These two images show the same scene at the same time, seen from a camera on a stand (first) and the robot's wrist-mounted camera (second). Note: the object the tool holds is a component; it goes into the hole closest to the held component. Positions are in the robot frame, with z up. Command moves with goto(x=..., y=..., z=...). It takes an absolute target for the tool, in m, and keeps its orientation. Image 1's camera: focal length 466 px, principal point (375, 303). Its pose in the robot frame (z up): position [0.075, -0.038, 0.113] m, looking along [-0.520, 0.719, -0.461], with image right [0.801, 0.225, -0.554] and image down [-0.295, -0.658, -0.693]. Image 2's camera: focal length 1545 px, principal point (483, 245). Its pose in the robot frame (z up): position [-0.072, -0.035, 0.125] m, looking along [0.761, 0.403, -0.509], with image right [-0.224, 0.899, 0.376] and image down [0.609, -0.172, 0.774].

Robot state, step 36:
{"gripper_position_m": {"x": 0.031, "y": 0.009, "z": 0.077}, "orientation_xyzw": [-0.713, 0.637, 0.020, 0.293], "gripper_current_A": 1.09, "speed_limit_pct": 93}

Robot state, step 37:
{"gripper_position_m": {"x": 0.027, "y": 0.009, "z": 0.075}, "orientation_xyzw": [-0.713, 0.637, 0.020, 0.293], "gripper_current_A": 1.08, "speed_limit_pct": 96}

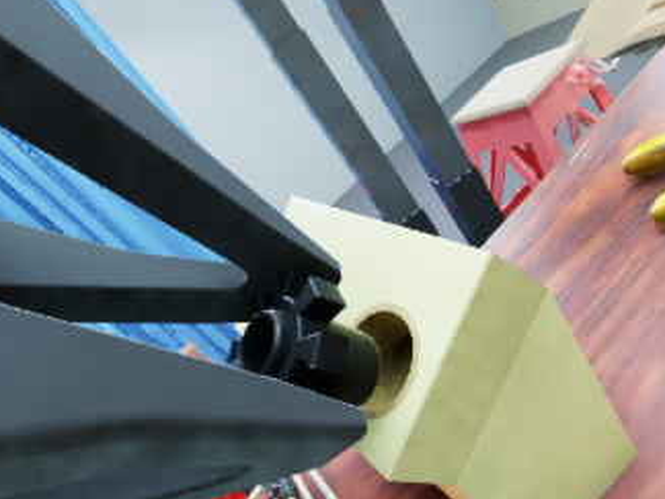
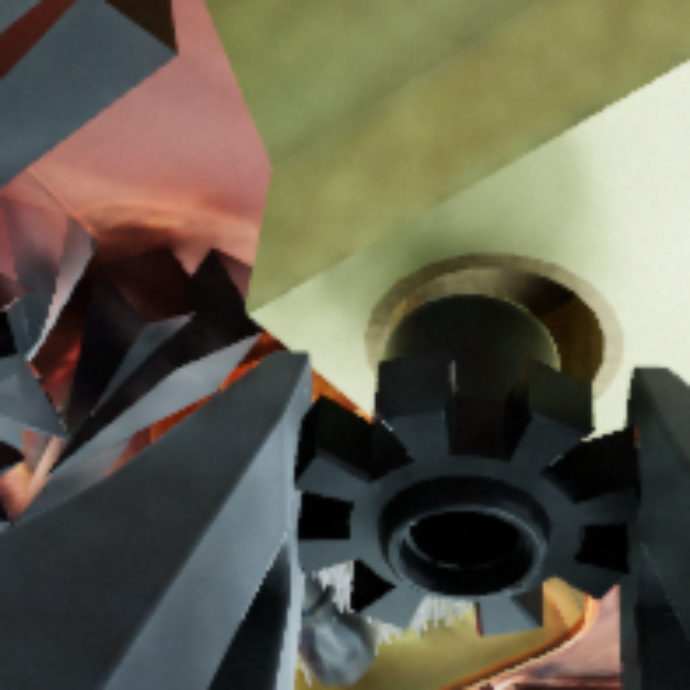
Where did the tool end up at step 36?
{"x": 0.031, "y": 0.009, "z": 0.077}
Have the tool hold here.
goto(x=0.027, y=0.009, z=0.075)
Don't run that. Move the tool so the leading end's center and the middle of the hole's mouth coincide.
goto(x=0.029, y=0.012, z=0.074)
